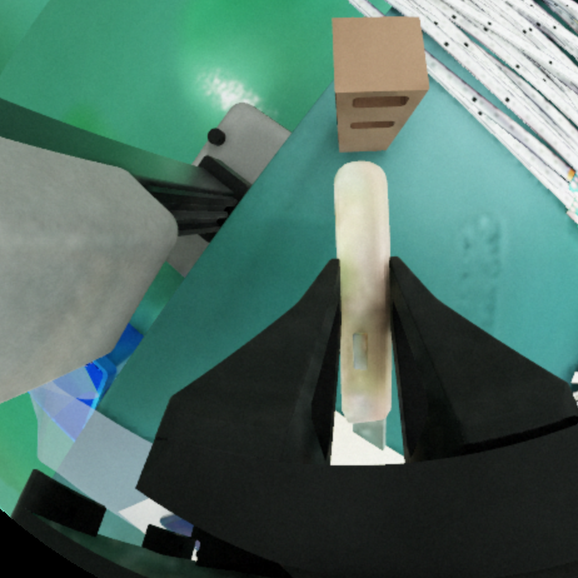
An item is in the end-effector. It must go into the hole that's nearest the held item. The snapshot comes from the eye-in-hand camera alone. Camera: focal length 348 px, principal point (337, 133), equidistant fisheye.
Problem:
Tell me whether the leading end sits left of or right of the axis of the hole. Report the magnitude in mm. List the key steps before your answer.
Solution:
Leading end at (359, 162), hole at (380, 102)
Gap along the axis ≈ 19.4 mm
Pushed straight in, it lands at (357, 106)
Its miss has a component of 23.4 px left
Scale that way ≈ 2.92 px/mm
Offset = 23.4 / 2.92 = 8.0 mm
Final answer: 8.0 mm left
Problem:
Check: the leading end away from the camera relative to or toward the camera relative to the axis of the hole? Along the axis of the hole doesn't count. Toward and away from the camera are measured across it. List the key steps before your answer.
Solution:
Leading end at (359, 162), hole at (380, 102)
Gap along the axis ≈ 19.4 mm
Pushed straight in, it lands at (357, 106)
Its miss has a component of 2.9 px away from the camera
Scale that way ≈ 0.85 px/mm
Offset = 2.9 / 0.85 = 3.4 mm
Final answer: Away
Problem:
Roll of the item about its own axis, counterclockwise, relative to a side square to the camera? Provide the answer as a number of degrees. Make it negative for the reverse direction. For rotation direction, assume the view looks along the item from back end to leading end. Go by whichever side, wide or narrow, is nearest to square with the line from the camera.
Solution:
+20
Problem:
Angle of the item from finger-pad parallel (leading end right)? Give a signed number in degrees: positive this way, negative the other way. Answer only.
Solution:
0
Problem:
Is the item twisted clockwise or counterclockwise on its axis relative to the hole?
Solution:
Counterclockwise
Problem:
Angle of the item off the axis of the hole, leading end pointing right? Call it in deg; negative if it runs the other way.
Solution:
0
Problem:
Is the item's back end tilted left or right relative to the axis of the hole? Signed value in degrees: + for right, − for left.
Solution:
0
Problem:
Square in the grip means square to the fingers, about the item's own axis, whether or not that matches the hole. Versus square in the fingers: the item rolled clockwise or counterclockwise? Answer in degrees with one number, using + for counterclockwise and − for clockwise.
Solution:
+20
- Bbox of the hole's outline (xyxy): [351, 95, 410, 108]
